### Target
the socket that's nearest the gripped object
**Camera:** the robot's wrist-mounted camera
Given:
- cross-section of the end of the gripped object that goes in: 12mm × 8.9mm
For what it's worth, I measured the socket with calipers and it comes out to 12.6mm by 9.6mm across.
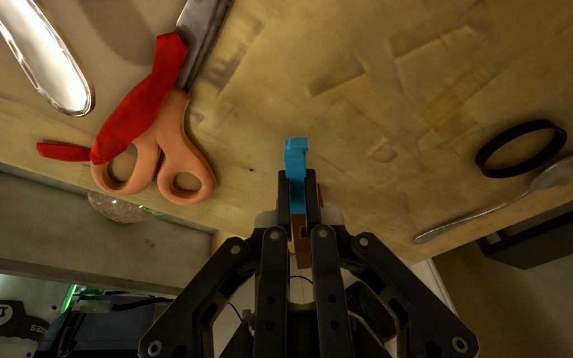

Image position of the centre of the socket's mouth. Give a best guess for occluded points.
(308, 231)
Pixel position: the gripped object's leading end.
(299, 208)
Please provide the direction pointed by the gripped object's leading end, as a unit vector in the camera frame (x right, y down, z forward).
[0.08, 0.67, 0.74]
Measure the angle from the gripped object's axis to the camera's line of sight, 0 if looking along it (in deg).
36
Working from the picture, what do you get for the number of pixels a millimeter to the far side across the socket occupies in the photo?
1.2
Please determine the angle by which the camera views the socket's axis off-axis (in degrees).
29
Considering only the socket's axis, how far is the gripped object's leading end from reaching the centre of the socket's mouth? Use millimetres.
27.6 mm
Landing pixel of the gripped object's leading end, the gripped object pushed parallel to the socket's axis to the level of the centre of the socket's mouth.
(301, 229)
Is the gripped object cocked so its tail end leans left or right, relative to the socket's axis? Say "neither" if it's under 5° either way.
neither
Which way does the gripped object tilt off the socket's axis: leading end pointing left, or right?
left
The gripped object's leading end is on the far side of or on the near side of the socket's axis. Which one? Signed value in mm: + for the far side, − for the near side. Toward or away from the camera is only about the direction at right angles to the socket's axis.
2.7
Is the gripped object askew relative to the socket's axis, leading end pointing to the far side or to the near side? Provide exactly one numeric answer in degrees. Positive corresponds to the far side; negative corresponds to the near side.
-1
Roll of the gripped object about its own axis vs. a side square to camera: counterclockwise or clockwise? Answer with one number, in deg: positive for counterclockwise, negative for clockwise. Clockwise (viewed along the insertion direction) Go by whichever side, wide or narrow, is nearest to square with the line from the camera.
-3
